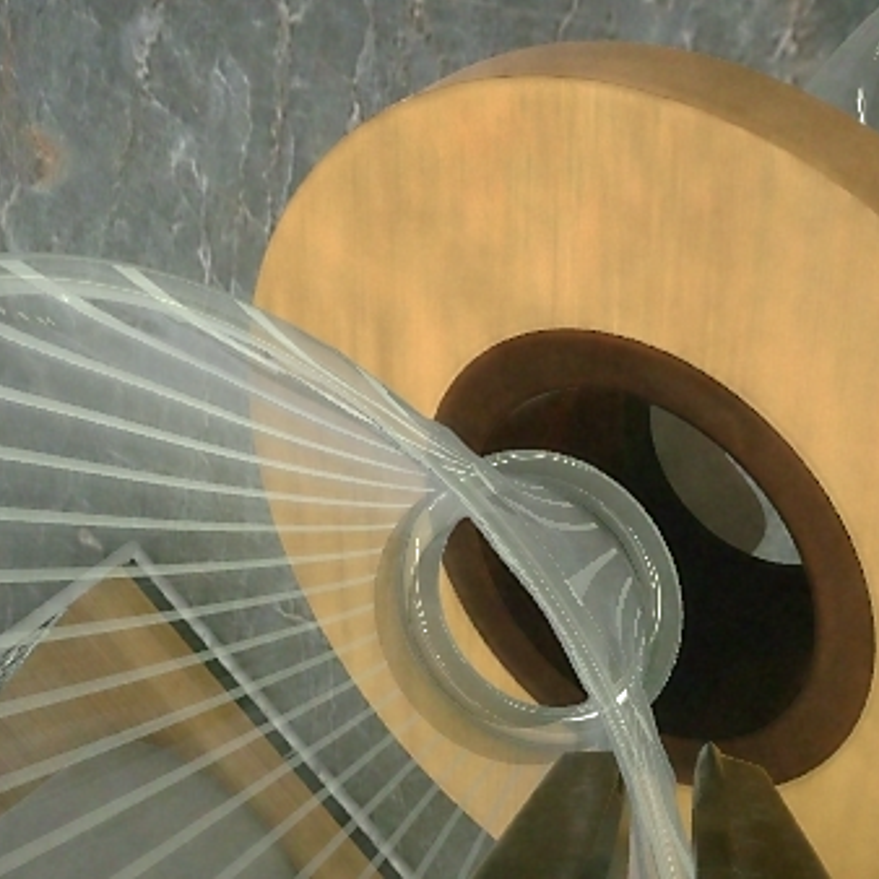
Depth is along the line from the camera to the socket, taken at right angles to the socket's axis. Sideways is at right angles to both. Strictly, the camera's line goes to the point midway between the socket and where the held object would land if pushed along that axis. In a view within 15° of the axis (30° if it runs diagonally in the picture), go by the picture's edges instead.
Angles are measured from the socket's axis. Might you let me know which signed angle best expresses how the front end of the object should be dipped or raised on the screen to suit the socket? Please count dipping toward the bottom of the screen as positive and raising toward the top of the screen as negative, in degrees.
-4°
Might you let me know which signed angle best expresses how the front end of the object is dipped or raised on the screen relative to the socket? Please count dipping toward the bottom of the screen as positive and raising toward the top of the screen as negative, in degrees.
+4°
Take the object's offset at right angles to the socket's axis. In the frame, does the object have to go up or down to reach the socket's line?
It has to go down in the frame.
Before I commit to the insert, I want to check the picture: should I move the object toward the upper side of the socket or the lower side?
Move it toward the lower side in the picture.
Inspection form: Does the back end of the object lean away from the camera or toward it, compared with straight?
The back end leans 20° toward the camera.
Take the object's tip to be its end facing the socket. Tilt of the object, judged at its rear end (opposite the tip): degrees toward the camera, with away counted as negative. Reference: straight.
20°
